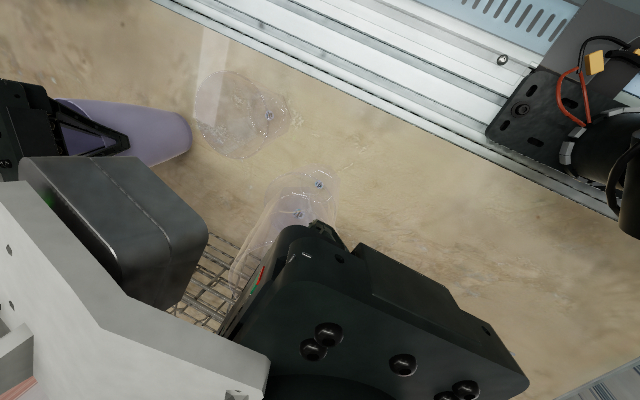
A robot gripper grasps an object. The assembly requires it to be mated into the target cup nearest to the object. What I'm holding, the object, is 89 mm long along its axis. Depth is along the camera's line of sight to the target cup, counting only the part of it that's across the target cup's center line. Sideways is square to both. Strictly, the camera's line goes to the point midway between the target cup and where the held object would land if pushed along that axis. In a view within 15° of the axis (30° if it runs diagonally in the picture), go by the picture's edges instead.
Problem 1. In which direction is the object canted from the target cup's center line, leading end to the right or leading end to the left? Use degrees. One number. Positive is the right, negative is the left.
-18

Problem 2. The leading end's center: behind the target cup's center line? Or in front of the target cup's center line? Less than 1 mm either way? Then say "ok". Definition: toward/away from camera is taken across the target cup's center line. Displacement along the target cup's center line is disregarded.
in front

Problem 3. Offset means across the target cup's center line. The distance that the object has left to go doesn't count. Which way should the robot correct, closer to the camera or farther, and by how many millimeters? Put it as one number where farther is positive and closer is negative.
+5.4 mm

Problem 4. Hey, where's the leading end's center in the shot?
(298, 212)

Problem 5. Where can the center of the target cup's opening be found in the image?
(298, 209)

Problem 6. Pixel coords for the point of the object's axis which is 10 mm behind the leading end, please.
(298, 218)

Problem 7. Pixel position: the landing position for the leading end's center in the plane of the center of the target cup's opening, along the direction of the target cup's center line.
(302, 207)

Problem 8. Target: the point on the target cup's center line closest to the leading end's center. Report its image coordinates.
(294, 214)
